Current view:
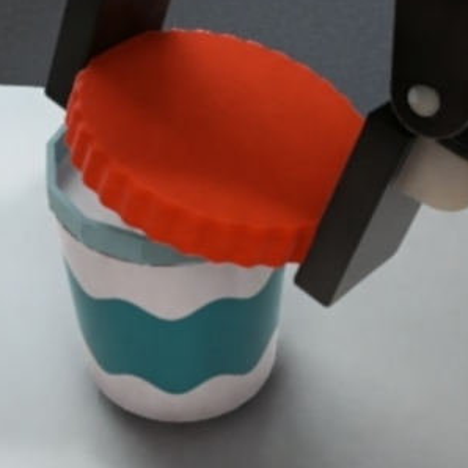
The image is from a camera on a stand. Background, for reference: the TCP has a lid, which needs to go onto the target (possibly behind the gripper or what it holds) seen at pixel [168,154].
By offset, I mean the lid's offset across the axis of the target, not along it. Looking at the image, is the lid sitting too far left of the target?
No
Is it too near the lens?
Yes
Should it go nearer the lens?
No
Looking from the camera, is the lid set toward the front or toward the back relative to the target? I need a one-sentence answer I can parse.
It is set toward the front.
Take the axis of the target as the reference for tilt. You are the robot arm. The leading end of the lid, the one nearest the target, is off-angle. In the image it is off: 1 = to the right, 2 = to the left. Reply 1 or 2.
2
